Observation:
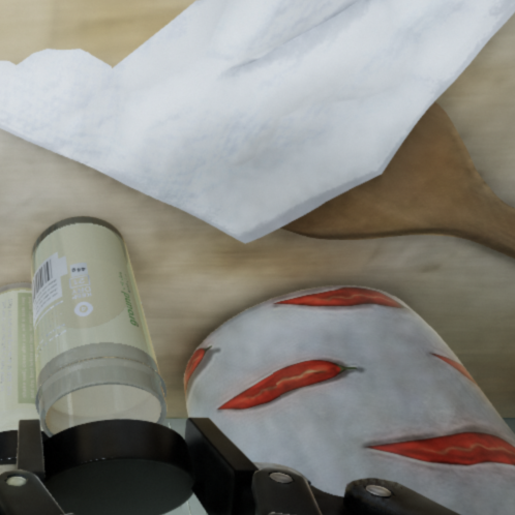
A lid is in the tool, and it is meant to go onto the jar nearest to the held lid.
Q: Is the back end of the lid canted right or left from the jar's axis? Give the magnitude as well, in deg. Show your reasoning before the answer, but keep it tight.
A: Leading end at [108, 459]
10 mm back along its center line: [112, 487]
If it were straight, that would be at [112, 487]
The difference has a component of 0.1 px right
At about 3.1 px/mm, that's 0.1 / 3.1 = 0.0 mm
Its back end leans asin(0.0 / 10) = 0° that way
Final answer: 0 degrees
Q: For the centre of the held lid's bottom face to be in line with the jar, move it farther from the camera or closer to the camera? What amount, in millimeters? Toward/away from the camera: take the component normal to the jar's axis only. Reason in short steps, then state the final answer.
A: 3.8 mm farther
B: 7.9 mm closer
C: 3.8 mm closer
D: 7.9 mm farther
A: Leading end at [108, 459], jar at [102, 419]
Gap along the axis ≈ 18.3 mm
Pushed straight on, it lands at [101, 414]
Its miss has a component of 5.6 px closer to the camera
Scale that way ≈ 1.47 px/mm
Offset = 5.6 / 1.47 = 3.8 mm
Final answer: A
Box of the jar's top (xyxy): [39, 381, 167, 451]
